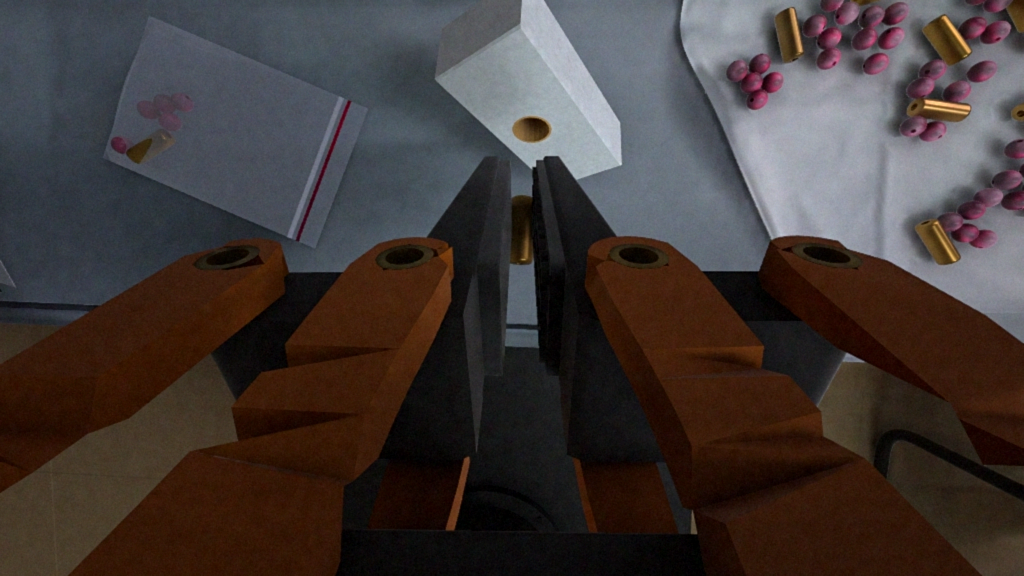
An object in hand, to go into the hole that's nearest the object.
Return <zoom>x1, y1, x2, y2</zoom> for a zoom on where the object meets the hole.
<zoom>420, 80, 650, 310</zoom>
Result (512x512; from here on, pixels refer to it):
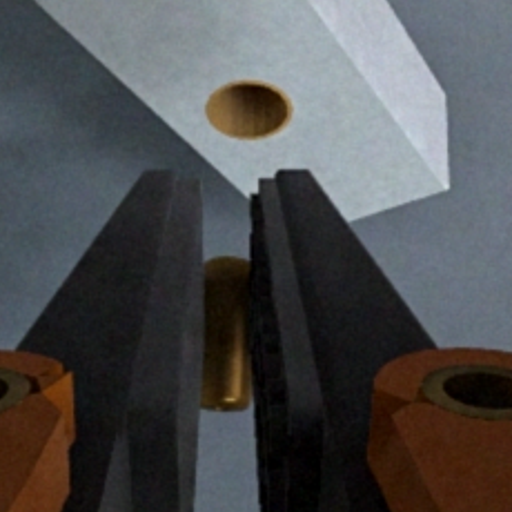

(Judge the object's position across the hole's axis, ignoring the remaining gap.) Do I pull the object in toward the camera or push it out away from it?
Push it out away from the camera, 2.9 mm.

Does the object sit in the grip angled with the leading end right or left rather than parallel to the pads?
right

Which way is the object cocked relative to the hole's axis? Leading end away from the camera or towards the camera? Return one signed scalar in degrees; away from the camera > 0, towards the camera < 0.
-14

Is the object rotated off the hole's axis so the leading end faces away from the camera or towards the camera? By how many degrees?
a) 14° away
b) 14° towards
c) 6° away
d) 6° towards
b
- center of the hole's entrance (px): (248, 111)
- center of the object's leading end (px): (229, 262)
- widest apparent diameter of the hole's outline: 77 px
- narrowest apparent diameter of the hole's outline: 53 px
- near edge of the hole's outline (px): (250, 83)
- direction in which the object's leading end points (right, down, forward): [0.04, -1.00, 0.06]
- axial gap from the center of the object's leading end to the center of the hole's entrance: 26.3 mm
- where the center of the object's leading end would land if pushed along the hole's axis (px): (237, 96)
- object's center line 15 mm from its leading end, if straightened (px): (224, 367)
